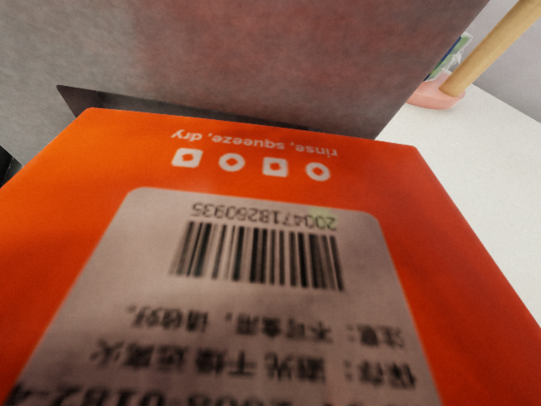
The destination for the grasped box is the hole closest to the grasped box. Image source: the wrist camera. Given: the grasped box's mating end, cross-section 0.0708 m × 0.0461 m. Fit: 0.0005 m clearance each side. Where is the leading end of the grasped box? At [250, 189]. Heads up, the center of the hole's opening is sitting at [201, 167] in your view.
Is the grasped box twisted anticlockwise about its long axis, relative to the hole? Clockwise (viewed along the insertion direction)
Yes

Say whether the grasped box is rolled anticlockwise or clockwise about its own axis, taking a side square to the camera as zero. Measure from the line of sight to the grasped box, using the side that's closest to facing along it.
Clockwise

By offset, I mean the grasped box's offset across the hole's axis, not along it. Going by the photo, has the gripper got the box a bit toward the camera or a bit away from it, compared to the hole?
A bit toward the camera, 8.3 mm.

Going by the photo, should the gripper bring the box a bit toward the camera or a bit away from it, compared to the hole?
A bit away from the camera, 8.3 mm.

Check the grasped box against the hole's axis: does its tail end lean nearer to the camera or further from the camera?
Nearer
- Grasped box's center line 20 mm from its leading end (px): [245, 254]
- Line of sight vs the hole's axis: 49 degrees
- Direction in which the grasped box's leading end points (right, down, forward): [0.06, -0.78, 0.62]
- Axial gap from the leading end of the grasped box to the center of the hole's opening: 12.0 mm
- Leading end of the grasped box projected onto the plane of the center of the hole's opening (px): [252, 161]
